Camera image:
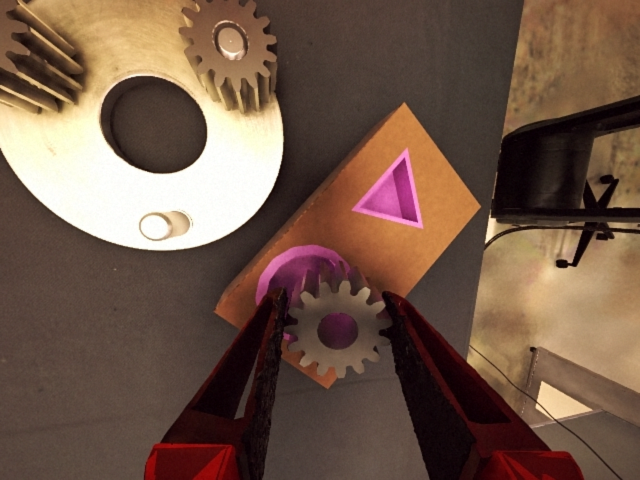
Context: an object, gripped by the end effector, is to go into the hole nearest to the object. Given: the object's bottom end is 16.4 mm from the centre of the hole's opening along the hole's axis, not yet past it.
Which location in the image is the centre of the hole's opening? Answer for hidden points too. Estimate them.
(308, 294)
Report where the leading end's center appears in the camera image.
(334, 300)
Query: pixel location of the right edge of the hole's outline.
(347, 291)
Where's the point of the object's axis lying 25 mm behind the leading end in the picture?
(337, 330)
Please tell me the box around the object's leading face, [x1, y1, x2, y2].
[291, 260, 376, 338]
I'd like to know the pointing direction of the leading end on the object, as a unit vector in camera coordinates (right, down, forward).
[0.01, -0.18, 0.98]
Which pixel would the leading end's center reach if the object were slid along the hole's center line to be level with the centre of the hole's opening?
(325, 289)
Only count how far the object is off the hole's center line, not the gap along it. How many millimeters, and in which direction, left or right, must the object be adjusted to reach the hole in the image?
10.0 mm, left
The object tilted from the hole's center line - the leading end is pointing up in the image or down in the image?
Up
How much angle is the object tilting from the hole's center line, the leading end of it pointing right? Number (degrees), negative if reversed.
14
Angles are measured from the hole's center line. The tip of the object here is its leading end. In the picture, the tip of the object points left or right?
right
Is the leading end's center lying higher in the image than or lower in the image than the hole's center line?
Higher
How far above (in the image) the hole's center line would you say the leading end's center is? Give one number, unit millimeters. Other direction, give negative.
2.2
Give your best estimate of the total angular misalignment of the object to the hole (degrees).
15°
